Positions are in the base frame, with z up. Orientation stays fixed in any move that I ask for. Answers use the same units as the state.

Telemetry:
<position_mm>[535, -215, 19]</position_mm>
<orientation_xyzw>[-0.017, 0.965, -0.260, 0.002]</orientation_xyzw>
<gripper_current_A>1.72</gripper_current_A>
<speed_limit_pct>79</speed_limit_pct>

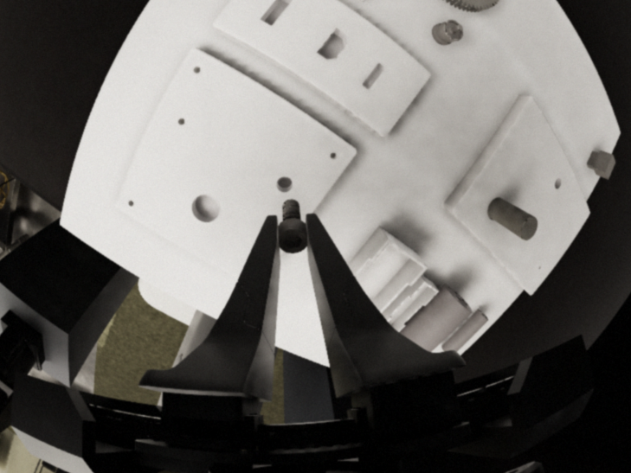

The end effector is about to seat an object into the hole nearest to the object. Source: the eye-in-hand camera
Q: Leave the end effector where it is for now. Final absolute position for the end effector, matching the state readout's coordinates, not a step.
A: [535, -215, 19]
